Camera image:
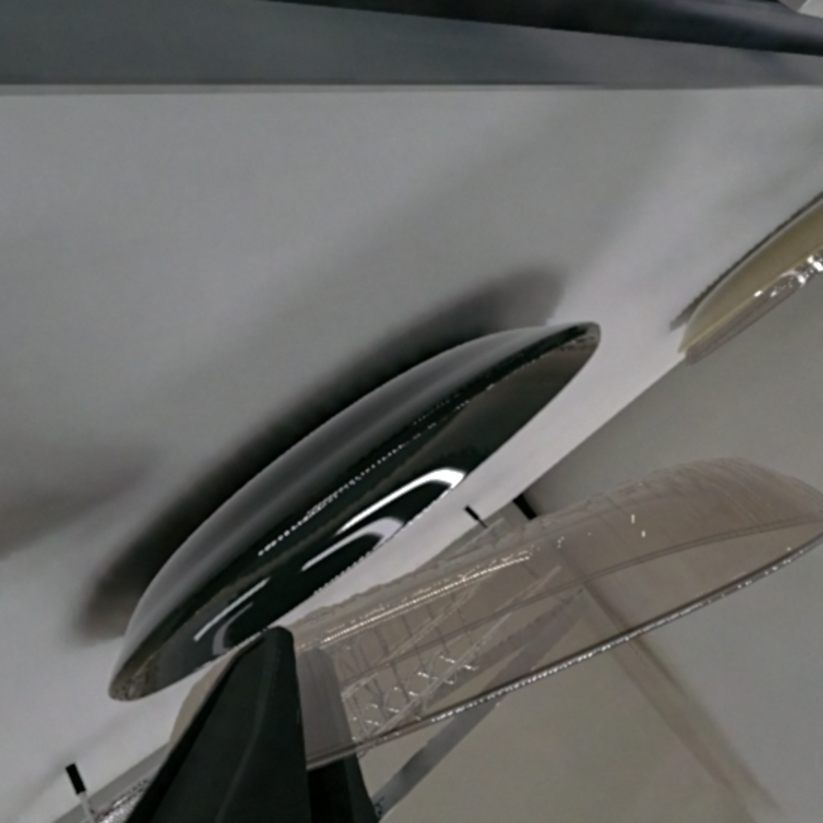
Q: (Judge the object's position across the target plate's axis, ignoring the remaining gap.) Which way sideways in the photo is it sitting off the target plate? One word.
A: right
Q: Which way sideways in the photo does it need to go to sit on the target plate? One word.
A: left
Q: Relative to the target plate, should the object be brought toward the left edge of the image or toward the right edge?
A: It should be brought toward the left edge.
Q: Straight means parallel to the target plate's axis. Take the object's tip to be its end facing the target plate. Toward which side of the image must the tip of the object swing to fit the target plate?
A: Left
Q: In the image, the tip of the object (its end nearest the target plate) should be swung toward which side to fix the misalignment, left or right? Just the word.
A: left
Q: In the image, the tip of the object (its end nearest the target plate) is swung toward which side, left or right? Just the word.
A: right
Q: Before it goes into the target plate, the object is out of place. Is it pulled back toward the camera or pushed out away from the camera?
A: Pulled back
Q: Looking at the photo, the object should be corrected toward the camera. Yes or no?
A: No
